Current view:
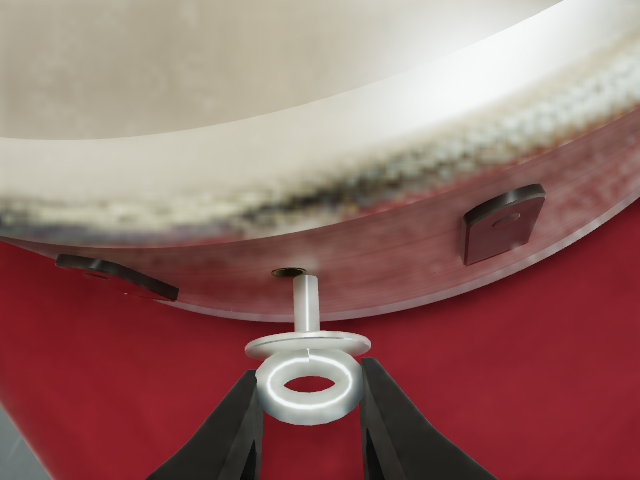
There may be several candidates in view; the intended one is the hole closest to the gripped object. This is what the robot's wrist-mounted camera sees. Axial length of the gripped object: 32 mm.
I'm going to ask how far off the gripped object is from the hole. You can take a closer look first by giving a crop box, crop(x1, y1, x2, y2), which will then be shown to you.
crop(200, 230, 410, 440)
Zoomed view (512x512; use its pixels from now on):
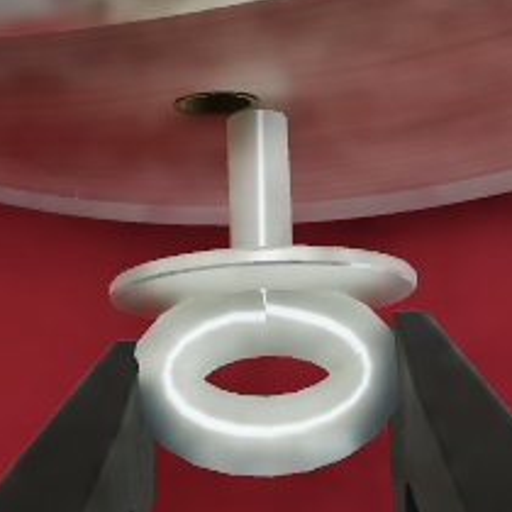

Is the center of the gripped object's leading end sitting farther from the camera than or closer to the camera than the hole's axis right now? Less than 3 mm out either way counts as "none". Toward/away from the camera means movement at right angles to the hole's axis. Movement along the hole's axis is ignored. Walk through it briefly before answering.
Leading end at (256,119), hole at (216,106)
Gap along the axis ≈ 1.0 mm
Pushed straight in, it lands at (256,109)
Its miss has a component of 5.4 px farther from the camera
Scale that way ≈ 2.65 px/mm
Offset = 5.4 / 2.65 = 2.0 mm
=> none

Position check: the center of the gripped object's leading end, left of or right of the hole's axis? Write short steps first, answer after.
Leading end at (256,119), hole at (216,106)
Gap along the axis ≈ 1.0 mm
Pushed straight in, it lands at (256,109)
Its miss has a component of 39.5 px right
Scale that way ≈ 10.72 px/mm
Offset = 39.5 / 10.72 = 3.7 mm
=> Right

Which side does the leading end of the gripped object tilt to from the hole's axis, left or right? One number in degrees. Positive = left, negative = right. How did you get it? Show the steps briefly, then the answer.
Leading end at (256,119)
30 mm back along its center line: (270,456)
If it were straight, that would be at (273,457)
The difference has a component of 3.9 px left
At about 11.71 px/mm, that's 3.9 / 11.71 = 0.3 mm
Its tail end leans asin(0.3 / 30) = 1° that way, so its leading end points right
=> -1

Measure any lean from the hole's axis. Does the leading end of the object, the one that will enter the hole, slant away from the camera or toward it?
away

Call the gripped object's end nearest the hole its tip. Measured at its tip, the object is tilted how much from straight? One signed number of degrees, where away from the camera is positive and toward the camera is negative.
+5°

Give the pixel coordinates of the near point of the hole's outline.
(215,97)

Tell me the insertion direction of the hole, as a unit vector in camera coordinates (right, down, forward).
[-0.06, -0.95, 0.31]

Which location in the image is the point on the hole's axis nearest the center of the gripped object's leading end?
(216,116)
